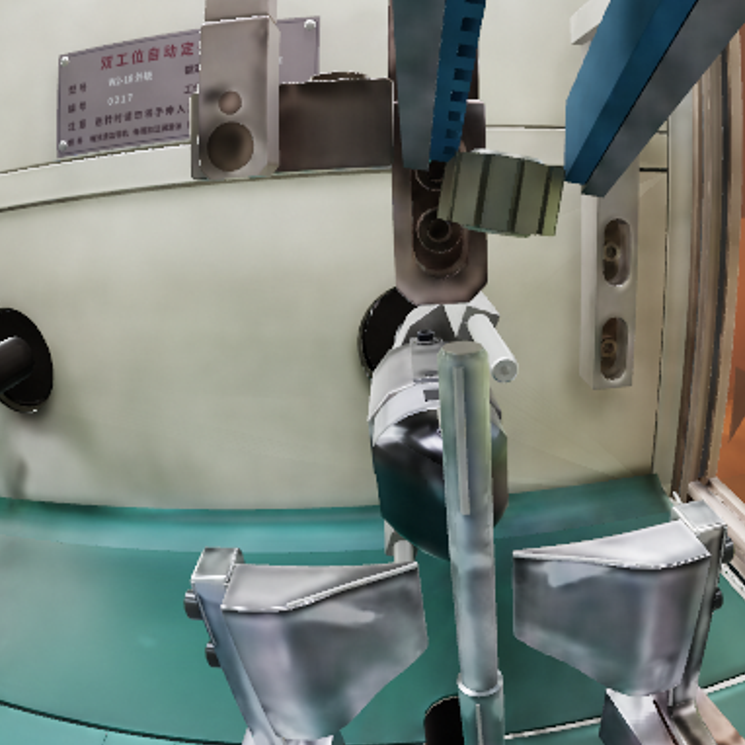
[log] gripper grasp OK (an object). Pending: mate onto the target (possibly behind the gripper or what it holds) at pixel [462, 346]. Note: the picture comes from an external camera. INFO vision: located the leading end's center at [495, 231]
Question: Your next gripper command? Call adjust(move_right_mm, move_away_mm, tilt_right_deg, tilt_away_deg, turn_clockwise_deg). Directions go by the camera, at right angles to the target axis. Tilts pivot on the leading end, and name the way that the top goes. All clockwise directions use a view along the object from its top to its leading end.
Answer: adjust(-5.0, -5.2, -10, 0, 0)

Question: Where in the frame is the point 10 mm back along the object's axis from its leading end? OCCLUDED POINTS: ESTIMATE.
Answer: [506, 164]

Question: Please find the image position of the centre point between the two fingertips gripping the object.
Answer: [511, 130]

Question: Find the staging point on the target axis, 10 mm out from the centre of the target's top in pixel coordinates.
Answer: [460, 277]

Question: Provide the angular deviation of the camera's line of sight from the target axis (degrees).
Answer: 73

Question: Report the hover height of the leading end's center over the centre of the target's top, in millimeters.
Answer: 16

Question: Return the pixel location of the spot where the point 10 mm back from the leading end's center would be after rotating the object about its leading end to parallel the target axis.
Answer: [494, 163]

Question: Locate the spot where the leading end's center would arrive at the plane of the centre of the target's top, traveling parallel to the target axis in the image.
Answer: [496, 335]
